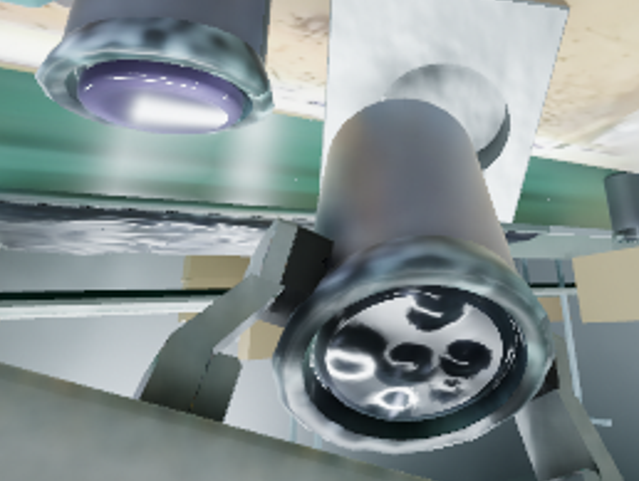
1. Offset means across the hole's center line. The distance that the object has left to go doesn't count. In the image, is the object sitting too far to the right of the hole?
No

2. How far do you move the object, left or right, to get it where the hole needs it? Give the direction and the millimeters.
16.4 mm right

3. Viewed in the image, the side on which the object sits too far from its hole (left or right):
Left

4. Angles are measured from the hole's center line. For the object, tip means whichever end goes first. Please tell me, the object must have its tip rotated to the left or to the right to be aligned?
To the right.

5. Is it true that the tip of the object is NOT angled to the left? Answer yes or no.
no

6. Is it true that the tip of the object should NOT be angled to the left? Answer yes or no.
yes

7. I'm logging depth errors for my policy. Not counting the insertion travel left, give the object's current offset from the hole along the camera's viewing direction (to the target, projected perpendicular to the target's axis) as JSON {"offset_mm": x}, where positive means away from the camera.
{"offset_mm": 4.8}
